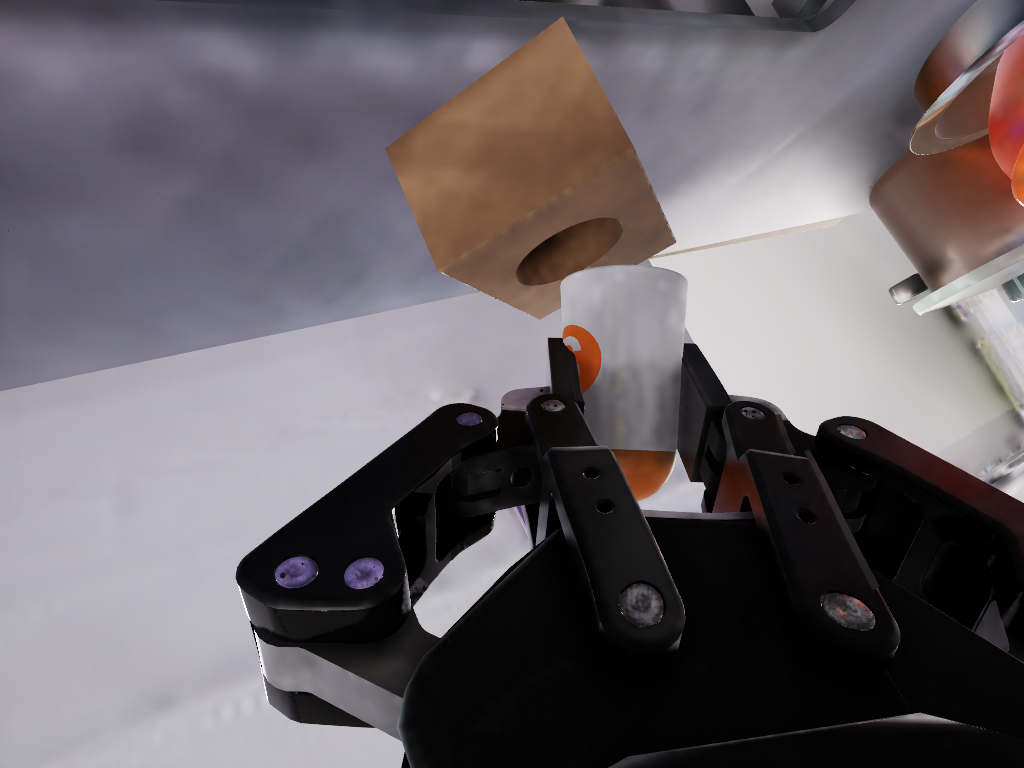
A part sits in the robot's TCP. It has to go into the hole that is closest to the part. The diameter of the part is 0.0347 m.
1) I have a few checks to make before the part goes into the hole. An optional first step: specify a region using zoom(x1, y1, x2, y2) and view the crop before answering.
zoom(380, 0, 940, 560)
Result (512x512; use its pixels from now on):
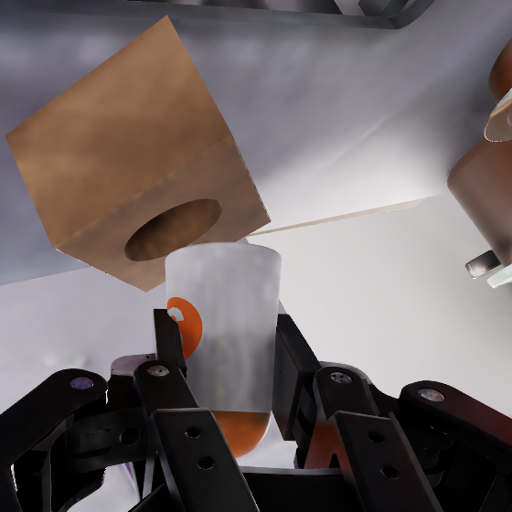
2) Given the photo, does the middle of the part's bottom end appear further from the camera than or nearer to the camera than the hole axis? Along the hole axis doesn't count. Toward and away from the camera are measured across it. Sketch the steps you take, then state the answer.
Leading end at (222, 259), hole at (173, 232)
Gap along the axis ≈ 20.3 mm
Pushed straight in, it lands at (194, 203)
Its miss has a component of 14.9 px nearer to the camera
Scale that way ≈ 1.2 px/mm
Offset = 14.9 / 1.2 = 12.4 mm
So: nearer
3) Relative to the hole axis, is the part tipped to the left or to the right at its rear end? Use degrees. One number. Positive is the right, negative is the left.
-26
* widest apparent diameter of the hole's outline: 109 px
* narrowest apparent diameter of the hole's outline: 40 px
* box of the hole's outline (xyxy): [124, 198, 222, 261]
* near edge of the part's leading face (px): (215, 241)
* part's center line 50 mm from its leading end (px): (219, 424)
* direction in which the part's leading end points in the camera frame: [0.04, -0.99, 0.12]
